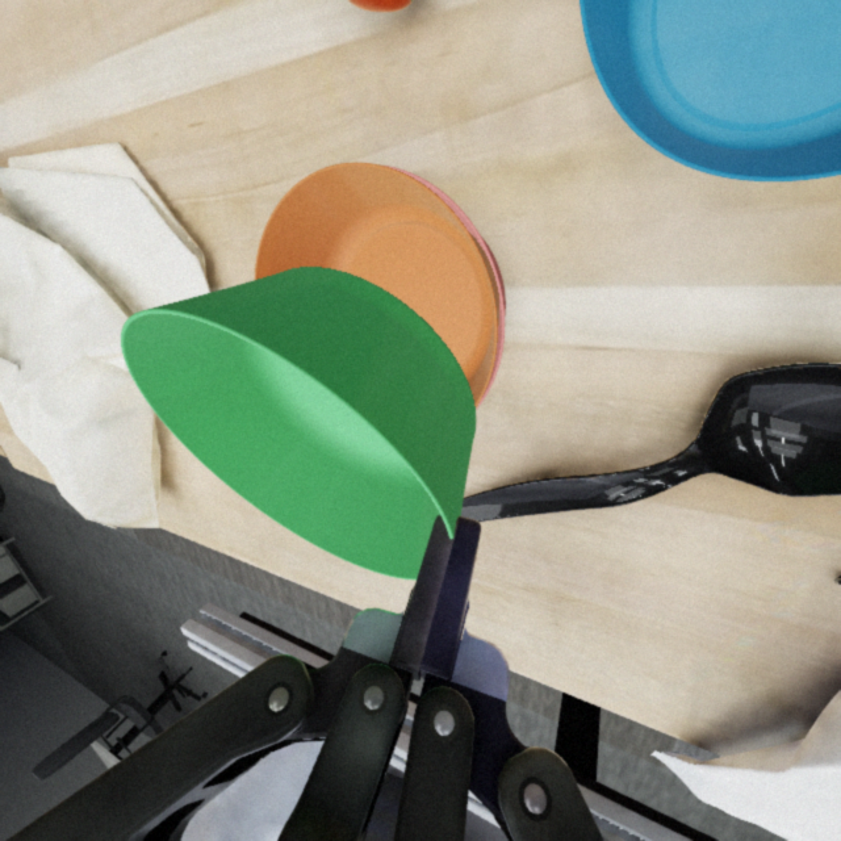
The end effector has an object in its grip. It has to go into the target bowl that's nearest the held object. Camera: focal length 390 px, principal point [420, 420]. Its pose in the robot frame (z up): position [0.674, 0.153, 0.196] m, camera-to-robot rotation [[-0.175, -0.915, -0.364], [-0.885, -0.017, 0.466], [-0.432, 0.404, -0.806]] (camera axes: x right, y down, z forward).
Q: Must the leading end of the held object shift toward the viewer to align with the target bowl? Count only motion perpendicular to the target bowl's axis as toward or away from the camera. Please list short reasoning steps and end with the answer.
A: Leading end at [363, 383], target bowl at [361, 328]
Gap along the axis ≈ 19.8 mm
Pushed straight in, it lands at [388, 368]
Its miss has a component of 6.6 px toward the viewer
Scale that way ≈ 1.87 px/mm
Offset = 6.6 / 1.87 = 3.5 mm
=> No
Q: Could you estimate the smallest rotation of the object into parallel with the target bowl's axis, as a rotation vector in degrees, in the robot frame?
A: [7, 20, 0]
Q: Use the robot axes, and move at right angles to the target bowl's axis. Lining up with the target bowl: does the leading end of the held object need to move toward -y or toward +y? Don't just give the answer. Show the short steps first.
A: Move toward the bottom of the picture ≈ -20.4 mm, along [-0.96, -0.29, 0.00]
Move away from the viewer ≈ 3.5 mm, along [-0.29, 0.96, 0.00]
y: -20.4 × -0.29 + 3.5 × 0.96 = 9.3 mm
=> +y
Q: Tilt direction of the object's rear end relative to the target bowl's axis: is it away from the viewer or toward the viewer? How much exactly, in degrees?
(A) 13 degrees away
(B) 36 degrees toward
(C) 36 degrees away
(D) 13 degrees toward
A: A
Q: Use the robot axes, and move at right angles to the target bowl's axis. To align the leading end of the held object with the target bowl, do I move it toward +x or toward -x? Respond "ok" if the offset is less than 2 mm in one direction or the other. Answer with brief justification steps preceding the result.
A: Move toward the bottom of the picture ≈ -20.4 mm, along [-0.96, -0.29, 0.00]
Move away from the viewer ≈ 3.5 mm, along [-0.29, 0.96, 0.00]
x: -20.4 × -0.96 + 3.5 × -0.29 = 18.6 mm
=> +x
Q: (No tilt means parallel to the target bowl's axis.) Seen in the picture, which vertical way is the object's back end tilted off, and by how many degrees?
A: Down, 16°
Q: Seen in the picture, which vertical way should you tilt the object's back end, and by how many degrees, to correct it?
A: Up, 16°
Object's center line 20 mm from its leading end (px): [334, 418]
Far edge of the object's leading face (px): [302, 401]
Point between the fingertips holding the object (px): [457, 531]
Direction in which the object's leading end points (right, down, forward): [0.45, -0.68, 0.58]
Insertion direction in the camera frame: [0.43, -0.40, 0.81]
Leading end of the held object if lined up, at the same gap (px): [332, 339]
